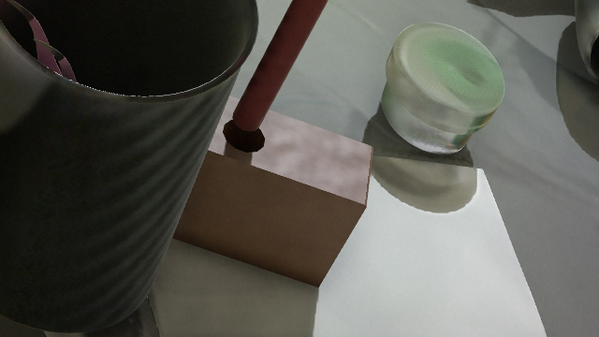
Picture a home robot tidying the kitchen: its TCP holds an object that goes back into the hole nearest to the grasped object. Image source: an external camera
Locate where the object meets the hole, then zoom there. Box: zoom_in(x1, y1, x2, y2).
zoom_in(180, 80, 310, 210)
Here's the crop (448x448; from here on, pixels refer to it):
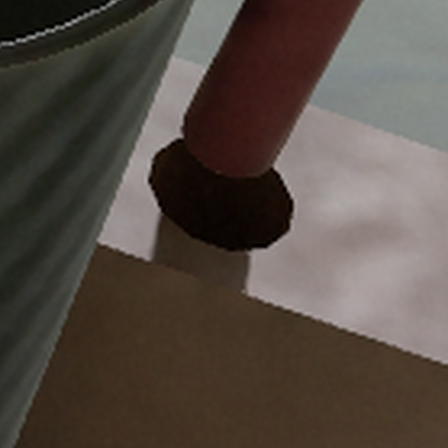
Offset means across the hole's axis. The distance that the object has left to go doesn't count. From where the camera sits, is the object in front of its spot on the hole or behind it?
behind
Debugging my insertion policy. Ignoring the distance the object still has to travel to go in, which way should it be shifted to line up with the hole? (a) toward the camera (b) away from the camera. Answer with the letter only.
a
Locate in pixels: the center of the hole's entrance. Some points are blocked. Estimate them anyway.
[221, 193]
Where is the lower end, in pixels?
[224, 147]
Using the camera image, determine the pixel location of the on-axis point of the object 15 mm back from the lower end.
[286, 31]
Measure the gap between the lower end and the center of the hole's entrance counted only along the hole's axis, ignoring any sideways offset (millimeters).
1.2 mm
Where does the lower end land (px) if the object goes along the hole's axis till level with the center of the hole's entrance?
[220, 156]
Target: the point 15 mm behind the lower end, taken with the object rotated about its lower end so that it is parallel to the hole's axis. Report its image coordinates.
[283, 28]
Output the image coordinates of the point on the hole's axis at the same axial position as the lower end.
[226, 183]
